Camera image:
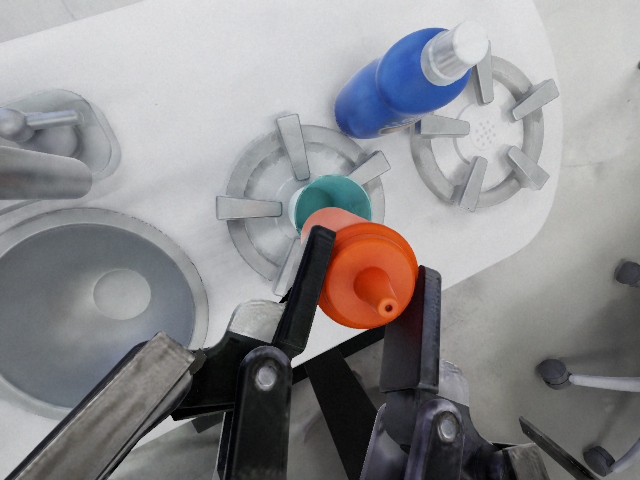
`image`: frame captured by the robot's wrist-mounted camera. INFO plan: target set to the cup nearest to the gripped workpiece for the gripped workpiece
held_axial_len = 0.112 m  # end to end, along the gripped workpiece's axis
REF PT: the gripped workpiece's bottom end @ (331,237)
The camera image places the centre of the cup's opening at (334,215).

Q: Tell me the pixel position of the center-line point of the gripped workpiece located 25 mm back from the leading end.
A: (337,245)
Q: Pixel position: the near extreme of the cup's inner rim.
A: (298,202)
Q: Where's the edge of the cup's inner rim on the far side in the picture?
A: (368,227)
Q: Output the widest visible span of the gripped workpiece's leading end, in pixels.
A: 61
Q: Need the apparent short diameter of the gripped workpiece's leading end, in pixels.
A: 59
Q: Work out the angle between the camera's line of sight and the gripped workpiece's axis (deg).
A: 11
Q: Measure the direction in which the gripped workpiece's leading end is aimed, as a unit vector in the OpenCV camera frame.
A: [-0.10, -0.16, 0.98]
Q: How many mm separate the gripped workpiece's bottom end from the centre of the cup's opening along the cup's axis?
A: 9.0 mm
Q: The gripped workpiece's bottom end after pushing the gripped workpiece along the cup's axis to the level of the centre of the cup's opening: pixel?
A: (327,235)
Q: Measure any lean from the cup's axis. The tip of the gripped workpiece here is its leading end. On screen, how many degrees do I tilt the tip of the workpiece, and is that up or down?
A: 4°, down
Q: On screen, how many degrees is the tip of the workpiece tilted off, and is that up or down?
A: 4°, up
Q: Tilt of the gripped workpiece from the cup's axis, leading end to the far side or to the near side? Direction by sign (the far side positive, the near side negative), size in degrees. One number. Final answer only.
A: 7
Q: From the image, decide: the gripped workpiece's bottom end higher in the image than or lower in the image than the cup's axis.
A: Lower
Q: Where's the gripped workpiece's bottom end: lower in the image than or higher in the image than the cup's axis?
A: Lower
